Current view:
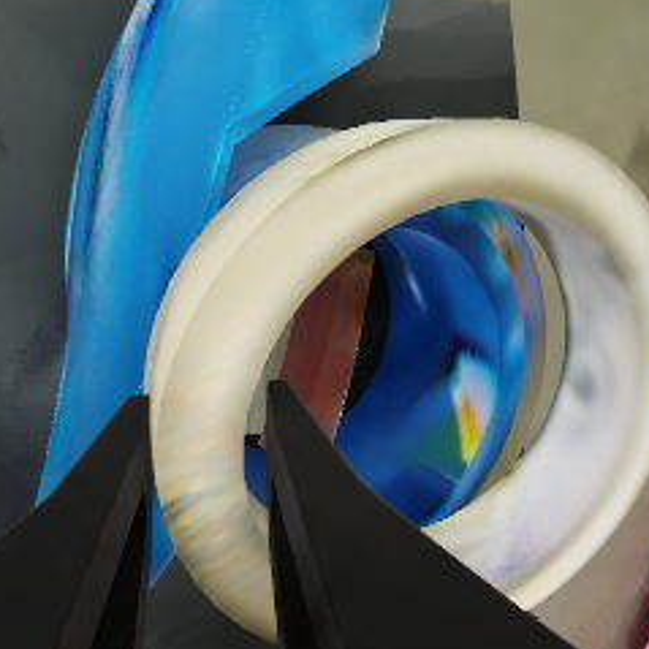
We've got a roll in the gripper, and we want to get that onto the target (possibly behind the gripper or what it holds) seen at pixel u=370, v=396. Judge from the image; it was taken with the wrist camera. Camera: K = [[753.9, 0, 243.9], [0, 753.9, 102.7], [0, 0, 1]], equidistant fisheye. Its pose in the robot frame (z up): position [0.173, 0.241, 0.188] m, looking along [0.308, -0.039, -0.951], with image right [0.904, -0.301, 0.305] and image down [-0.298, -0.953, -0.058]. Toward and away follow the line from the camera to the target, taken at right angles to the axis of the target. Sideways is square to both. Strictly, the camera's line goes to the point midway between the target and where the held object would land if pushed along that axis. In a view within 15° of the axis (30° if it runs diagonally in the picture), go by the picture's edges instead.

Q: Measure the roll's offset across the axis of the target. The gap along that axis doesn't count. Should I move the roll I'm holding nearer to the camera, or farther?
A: I should move it farther.
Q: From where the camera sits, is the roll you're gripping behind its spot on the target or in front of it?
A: In front
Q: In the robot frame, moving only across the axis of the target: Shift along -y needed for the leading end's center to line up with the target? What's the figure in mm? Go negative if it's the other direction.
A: 9
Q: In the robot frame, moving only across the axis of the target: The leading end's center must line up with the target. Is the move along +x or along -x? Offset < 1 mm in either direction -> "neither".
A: -x
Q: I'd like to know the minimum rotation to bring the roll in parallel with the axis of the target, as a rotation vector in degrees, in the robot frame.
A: [-2, 3, 0]
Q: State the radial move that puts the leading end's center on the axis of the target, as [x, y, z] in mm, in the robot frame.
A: [-2.5, -9.0, 0.0]
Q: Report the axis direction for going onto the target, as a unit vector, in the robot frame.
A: [0.00, 0.00, -1.00]
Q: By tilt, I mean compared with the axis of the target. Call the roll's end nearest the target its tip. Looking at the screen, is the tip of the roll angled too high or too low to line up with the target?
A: Too high
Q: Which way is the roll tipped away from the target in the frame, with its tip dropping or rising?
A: rising
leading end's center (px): [409, 375]
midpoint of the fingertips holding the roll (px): [209, 416]
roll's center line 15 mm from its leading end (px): [450, 402]
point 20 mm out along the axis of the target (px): [419, 426]
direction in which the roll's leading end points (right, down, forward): [-0.26, 0.01, 0.96]
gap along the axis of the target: 16 mm
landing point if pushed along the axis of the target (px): [370, 354]
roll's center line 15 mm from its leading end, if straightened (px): [453, 397]
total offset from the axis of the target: 9 mm
